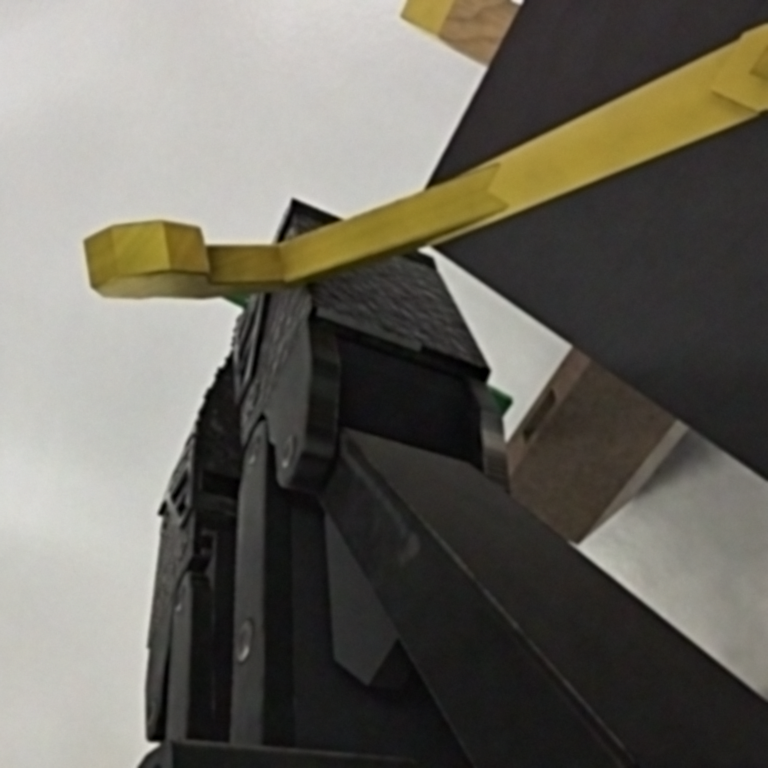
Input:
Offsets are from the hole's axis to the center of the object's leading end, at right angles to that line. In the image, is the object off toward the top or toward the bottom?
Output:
Bottom
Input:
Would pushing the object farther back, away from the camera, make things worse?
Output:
Yes
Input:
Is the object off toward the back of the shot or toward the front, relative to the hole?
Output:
Toward the back
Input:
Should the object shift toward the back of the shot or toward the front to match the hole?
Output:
Toward the front
